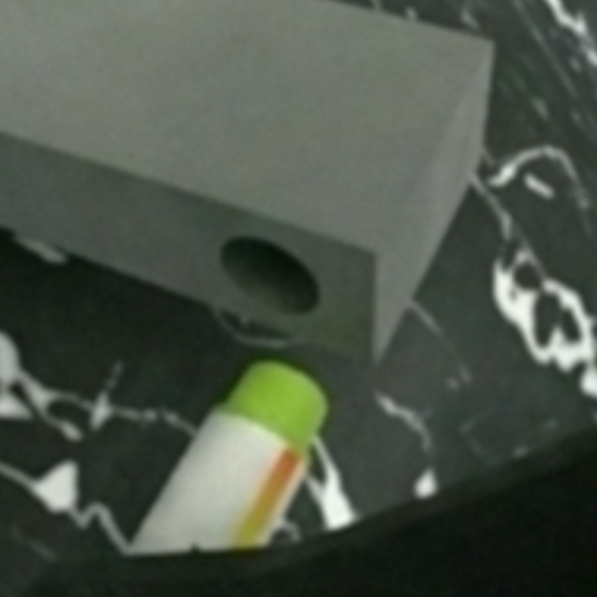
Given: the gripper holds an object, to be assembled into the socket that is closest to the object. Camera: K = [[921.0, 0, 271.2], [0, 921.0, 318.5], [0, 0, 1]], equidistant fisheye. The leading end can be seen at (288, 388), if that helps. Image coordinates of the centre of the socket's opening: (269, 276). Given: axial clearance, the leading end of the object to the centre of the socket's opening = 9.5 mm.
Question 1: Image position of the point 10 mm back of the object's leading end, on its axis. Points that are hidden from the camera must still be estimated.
(242, 469)
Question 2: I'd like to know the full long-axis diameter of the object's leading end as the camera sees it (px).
88
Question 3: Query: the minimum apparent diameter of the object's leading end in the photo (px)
40
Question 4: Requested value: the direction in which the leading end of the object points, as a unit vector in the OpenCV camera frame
[0.45, -0.74, 0.50]
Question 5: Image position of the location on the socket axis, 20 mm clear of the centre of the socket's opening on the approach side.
(173, 428)
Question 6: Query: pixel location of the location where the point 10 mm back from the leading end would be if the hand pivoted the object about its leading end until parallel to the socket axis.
(242, 468)
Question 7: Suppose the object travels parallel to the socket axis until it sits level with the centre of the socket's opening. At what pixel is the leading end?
(328, 319)
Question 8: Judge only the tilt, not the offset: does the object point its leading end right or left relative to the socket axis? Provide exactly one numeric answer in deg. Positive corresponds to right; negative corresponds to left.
0
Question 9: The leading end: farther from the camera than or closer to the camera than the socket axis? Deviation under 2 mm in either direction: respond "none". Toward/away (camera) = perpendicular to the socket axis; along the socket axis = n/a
none
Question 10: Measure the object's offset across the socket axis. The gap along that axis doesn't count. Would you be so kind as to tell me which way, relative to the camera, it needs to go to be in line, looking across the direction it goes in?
Toward the camera
